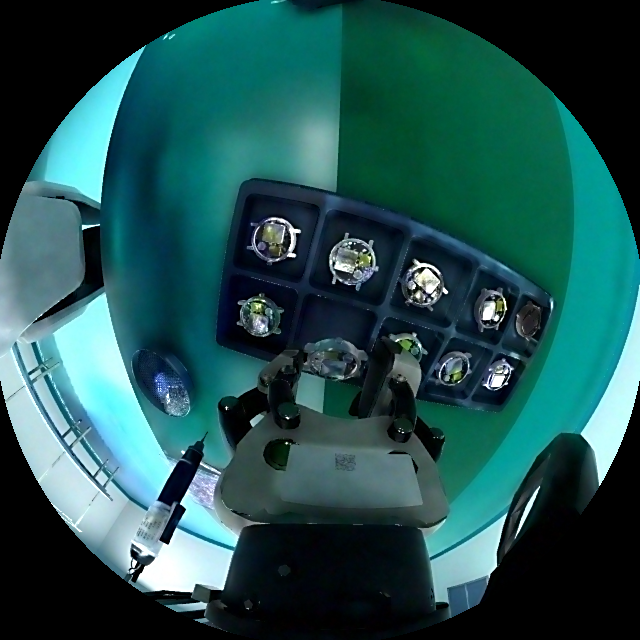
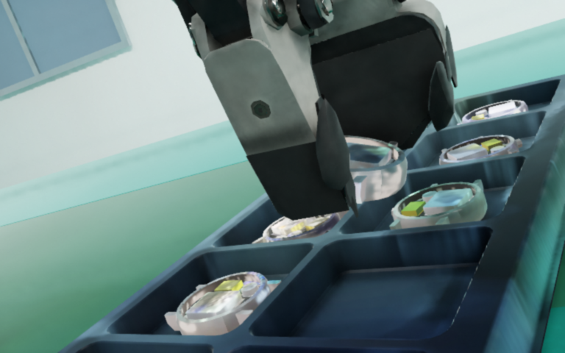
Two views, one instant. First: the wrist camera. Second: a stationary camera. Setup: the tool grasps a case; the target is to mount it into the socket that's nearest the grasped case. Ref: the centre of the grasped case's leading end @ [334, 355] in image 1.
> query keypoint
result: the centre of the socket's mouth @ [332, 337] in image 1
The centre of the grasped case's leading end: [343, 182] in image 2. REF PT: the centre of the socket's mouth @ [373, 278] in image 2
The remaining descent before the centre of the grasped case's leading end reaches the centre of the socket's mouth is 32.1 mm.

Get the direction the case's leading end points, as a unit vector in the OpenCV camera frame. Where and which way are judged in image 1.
[0.09, -0.64, 0.76]

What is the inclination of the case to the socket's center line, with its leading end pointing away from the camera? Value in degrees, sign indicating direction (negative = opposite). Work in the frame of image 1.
-21

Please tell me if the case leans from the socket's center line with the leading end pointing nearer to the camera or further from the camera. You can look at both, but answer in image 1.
Nearer

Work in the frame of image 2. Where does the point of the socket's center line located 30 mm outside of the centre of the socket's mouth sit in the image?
[344, 191]

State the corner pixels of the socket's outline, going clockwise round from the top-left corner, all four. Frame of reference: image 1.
[305, 291], [379, 313], [355, 376], [289, 358]

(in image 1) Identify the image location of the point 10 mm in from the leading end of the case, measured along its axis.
[333, 366]

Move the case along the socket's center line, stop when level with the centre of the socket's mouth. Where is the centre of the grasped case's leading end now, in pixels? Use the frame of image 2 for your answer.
[373, 274]

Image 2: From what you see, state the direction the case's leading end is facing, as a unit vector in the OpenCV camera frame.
[-0.01, 0.94, 0.34]

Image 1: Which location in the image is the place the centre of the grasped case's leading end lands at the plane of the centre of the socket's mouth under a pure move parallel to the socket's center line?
[335, 337]

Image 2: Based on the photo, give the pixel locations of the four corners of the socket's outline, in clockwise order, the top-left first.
[329, 240], [495, 225], [444, 338], [242, 335]

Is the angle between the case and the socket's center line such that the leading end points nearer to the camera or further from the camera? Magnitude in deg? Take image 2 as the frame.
6° further

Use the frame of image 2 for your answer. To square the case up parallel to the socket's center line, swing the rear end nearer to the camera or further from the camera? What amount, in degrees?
6° further
